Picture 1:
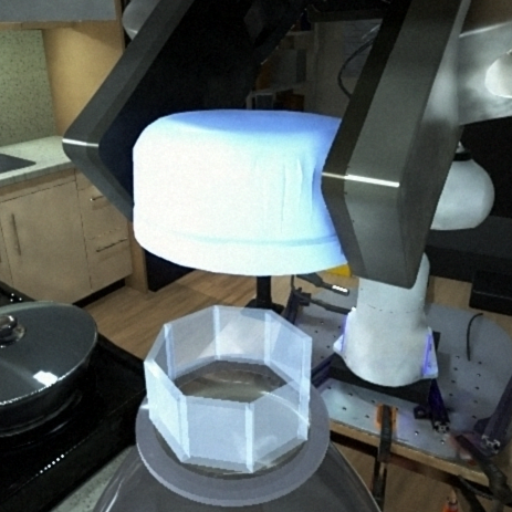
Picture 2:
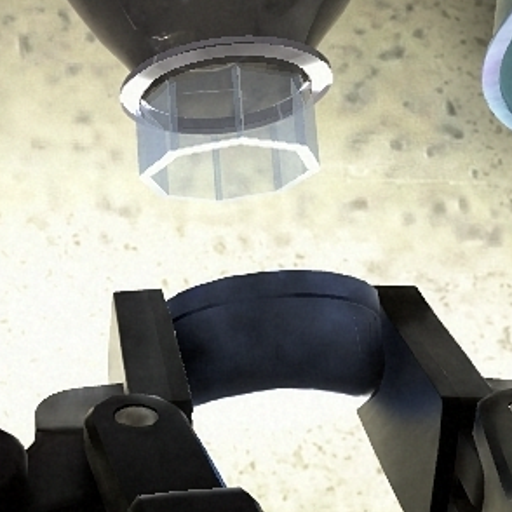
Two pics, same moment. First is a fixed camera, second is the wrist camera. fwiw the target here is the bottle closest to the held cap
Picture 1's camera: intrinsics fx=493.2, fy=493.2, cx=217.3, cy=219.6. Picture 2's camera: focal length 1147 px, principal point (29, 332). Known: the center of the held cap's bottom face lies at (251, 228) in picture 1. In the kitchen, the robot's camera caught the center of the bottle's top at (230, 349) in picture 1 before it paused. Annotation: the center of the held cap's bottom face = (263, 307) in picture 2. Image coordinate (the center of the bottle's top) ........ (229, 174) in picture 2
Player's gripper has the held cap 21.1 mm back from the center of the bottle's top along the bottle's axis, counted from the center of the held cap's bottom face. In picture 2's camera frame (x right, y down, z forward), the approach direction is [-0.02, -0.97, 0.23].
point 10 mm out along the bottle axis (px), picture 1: (228, 294)
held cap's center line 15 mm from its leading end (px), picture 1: (256, 119)
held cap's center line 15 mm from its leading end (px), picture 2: (273, 408)
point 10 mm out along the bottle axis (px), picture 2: (233, 237)
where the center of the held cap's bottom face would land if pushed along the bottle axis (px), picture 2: (254, 171)
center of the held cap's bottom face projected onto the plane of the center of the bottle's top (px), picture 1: (252, 354)
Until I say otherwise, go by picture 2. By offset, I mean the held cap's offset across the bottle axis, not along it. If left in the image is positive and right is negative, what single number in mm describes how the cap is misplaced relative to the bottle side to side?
-3.6 mm
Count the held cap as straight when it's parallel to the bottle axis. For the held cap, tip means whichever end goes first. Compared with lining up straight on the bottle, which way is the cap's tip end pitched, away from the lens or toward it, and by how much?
Away from the lens, 4°
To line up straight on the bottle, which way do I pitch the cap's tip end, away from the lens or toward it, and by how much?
Toward the lens, 4°
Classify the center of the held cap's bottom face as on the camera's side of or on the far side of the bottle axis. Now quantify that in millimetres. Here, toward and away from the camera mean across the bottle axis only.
camera's side, 0.2 mm
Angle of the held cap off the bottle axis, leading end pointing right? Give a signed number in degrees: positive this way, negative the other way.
-1
